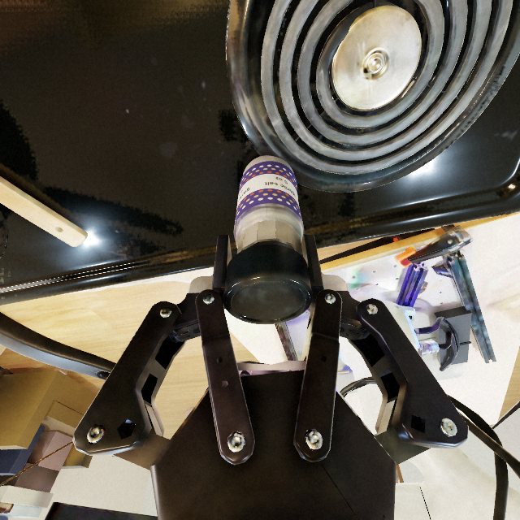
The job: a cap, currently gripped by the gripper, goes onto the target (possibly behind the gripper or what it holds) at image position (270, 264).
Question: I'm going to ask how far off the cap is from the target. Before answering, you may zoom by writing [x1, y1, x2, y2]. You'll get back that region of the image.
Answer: [210, 200, 350, 340]
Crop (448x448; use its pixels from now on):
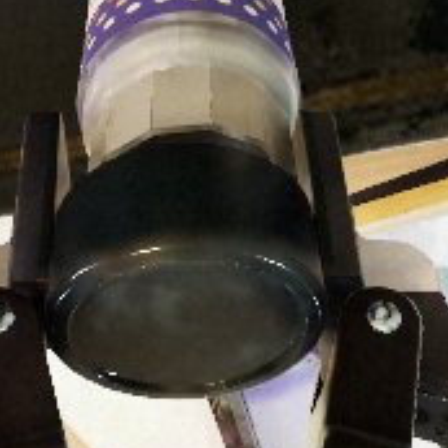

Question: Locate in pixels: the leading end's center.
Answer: x=184, y=230

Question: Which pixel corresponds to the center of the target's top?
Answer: x=192, y=207

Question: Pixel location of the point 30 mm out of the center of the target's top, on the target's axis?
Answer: x=195, y=341

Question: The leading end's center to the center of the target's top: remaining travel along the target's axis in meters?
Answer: 0.0079 m

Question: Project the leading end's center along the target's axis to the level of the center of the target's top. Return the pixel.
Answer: x=184, y=198

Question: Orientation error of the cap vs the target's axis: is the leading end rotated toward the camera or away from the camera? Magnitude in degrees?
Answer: Toward, 5°

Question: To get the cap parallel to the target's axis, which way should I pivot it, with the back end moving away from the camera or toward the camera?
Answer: Toward

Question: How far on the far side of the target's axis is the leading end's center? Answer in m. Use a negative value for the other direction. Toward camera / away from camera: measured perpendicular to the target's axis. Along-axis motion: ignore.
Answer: -0.0023

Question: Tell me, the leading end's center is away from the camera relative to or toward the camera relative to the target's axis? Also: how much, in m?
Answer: Toward, 0.0023 m
